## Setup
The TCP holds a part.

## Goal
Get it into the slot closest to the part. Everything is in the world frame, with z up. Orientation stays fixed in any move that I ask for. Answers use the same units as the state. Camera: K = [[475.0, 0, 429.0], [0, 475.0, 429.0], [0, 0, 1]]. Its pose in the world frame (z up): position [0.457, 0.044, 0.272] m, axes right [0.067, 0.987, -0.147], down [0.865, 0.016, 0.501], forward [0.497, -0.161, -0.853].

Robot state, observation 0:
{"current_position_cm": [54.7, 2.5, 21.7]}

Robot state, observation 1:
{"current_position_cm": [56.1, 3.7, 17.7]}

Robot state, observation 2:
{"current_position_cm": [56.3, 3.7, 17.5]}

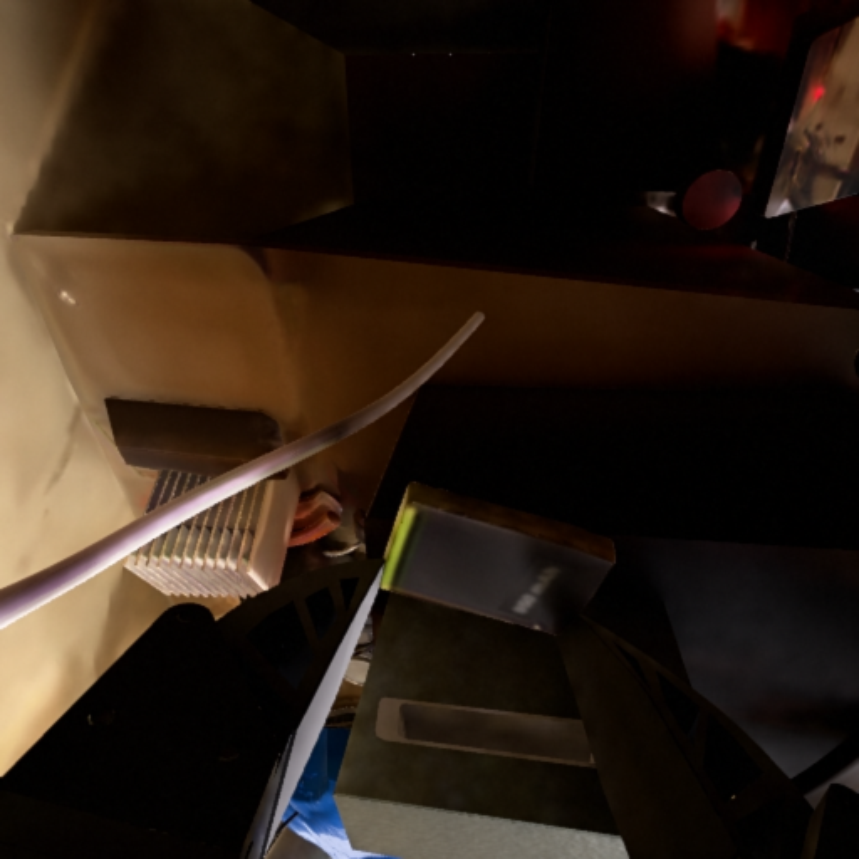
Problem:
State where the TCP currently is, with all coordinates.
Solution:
[56.3, 3.7, 17.5]
